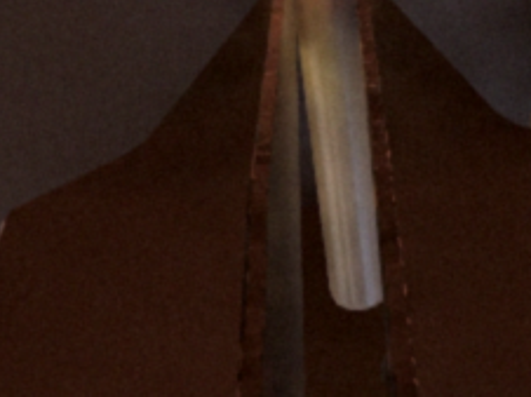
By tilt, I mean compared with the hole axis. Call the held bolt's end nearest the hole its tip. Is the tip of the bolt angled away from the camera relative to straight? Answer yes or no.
no
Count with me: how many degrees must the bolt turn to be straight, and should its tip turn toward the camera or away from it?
6 degrees, away from the camera.
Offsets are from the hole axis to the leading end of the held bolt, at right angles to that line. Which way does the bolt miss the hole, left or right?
left
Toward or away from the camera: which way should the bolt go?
Away from the camera
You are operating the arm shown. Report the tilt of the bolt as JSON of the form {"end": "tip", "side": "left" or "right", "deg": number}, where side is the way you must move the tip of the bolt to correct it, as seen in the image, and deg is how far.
{"end": "tip", "side": "left", "deg": 9}
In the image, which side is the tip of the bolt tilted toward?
Right
